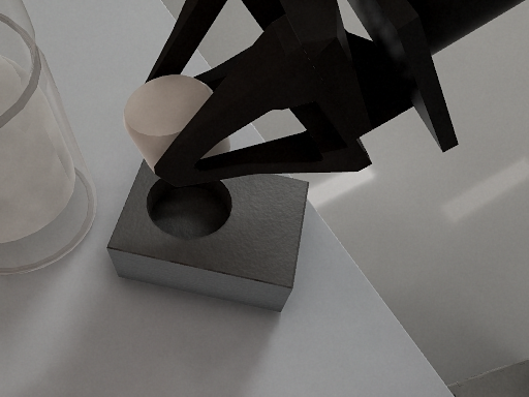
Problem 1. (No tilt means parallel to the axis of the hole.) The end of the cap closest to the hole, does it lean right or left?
It leans right.

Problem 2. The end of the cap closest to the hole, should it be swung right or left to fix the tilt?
It should be swung left.

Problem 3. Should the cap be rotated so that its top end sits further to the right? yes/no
yes

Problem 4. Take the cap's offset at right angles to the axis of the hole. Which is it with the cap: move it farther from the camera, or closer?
Move it closer to the camera, 4.6 mm.

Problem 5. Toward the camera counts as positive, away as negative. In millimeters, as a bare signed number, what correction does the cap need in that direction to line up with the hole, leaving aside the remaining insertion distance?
4.6

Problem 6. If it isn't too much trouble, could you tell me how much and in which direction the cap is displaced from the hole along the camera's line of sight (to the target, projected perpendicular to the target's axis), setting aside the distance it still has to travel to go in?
4.6 mm away from the camera
